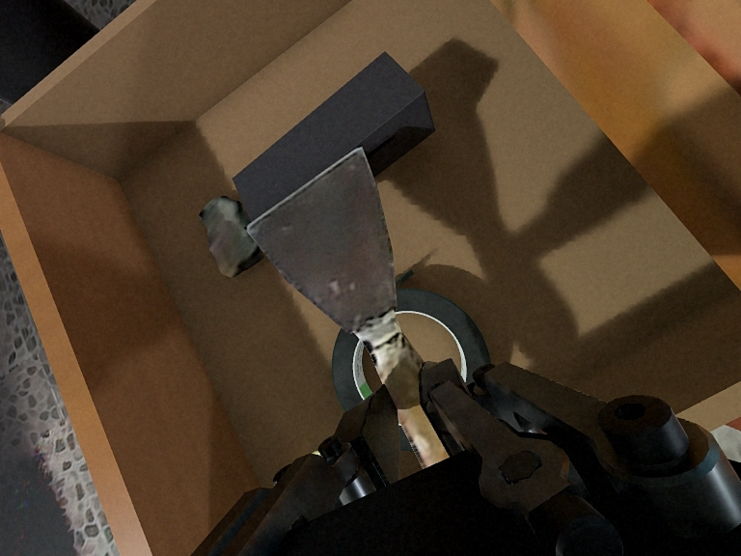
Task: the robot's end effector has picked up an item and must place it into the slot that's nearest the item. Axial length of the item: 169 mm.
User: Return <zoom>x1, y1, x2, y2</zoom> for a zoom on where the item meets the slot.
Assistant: <zoom>50, 30, 460, 440</zoom>
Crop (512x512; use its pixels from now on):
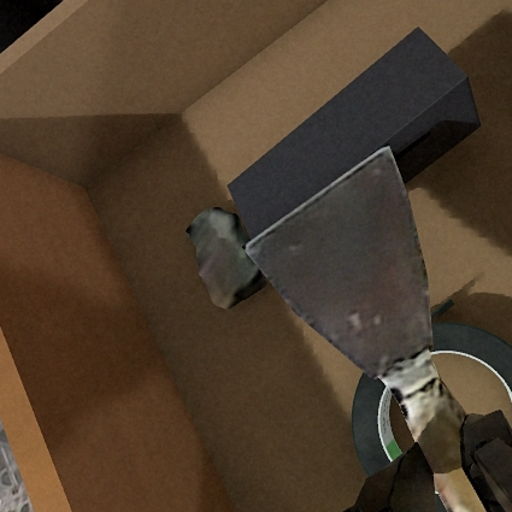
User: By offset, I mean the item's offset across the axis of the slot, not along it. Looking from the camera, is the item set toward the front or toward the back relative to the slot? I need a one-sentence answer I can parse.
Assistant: It is set toward the front.
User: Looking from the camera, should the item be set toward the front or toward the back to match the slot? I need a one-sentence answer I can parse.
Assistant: It should be set toward the back.
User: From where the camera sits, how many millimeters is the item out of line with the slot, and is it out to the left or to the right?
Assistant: 21.0 mm, to the left
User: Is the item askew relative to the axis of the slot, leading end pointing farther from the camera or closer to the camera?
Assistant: Closer
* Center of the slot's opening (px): (361, 184)
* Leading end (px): (311, 196)
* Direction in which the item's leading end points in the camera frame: [-0.50, -0.85, 0.16]
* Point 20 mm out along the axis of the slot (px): (380, 213)
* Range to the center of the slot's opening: 19.6 cm
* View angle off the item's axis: 61°
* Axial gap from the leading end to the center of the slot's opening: 10.9 mm
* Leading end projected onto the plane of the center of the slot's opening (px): (302, 179)
